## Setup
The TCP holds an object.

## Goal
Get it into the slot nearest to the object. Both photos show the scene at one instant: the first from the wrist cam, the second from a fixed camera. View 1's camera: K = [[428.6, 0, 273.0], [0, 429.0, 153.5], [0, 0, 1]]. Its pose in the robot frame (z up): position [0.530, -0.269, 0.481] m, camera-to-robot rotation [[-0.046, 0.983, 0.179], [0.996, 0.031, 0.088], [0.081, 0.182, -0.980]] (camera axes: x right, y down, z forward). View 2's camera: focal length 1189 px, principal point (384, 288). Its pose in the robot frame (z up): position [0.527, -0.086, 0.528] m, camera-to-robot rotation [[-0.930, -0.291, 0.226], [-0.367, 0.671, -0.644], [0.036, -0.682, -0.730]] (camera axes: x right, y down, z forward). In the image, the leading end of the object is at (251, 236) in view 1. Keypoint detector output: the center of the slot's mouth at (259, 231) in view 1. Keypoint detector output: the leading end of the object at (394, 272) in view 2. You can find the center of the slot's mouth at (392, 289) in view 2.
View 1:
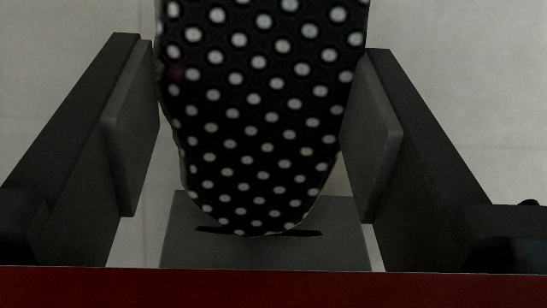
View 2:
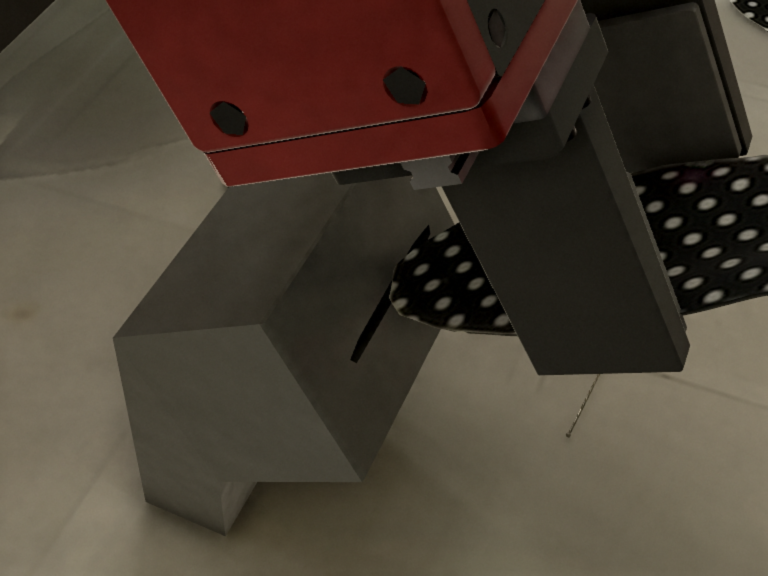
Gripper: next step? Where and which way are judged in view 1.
Move the object 2.6 mm right and 2.9 mm farther from the camera. Then guide it straight in.

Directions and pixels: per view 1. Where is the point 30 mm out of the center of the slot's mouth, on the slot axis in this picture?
(264, 171)

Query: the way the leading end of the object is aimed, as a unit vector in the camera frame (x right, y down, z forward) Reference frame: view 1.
[-0.07, 0.77, 0.64]

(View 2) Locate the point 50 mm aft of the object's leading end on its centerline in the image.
(600, 247)

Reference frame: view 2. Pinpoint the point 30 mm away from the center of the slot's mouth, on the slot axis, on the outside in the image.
(509, 277)

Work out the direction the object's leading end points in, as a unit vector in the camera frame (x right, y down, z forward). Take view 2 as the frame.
[-0.83, 0.09, 0.55]

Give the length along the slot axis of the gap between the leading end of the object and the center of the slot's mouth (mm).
0.7 mm

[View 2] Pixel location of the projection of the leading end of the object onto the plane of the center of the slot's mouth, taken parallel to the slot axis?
(392, 272)

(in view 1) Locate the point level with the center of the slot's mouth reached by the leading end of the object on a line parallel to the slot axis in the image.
(251, 237)
